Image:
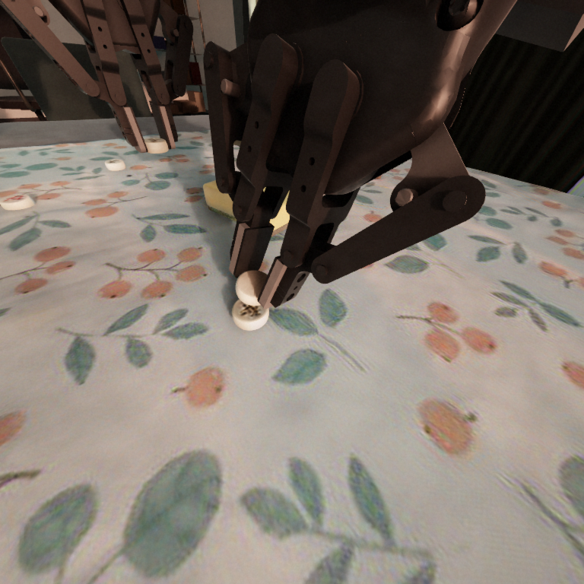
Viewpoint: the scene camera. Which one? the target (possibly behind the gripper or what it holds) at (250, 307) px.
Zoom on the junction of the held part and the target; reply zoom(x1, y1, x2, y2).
zoom(190, 250, 290, 350)
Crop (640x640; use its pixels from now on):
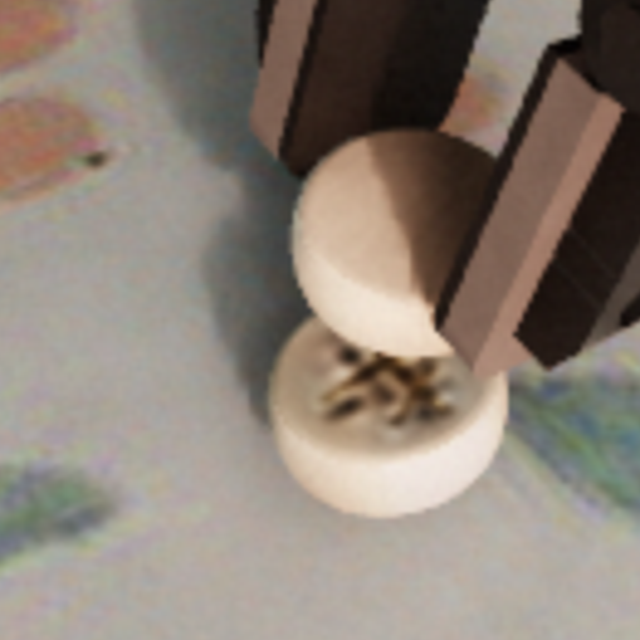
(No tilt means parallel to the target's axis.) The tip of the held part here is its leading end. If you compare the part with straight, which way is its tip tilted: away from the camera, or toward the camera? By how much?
Away from the camera, 7 degrees
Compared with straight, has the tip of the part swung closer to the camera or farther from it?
farther
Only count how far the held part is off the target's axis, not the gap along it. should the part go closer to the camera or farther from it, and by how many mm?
closer to the camera, 9.9 mm
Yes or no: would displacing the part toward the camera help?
Yes
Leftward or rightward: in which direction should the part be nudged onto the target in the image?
Leftward
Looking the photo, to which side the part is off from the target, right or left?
Right
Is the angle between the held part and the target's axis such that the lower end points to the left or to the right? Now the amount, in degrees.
9° left
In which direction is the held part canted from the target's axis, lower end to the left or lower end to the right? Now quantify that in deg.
9° left
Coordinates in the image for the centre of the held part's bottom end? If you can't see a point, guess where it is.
(410, 269)
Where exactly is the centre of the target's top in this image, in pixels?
(385, 368)
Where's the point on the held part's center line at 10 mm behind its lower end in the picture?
(420, 209)
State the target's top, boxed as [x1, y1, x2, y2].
[267, 285, 500, 462]
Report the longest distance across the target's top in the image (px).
235
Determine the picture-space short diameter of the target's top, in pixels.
176
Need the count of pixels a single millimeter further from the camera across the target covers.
7.4
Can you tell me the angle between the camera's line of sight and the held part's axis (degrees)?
38
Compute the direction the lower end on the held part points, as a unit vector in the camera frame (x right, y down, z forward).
[-0.23, 0.61, 0.76]
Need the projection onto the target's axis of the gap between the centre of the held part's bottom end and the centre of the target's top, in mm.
4.0
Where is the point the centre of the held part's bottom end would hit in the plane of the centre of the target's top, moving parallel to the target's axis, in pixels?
(413, 294)
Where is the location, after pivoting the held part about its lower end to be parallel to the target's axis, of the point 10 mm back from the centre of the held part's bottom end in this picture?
(403, 201)
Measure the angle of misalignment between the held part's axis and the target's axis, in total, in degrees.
11
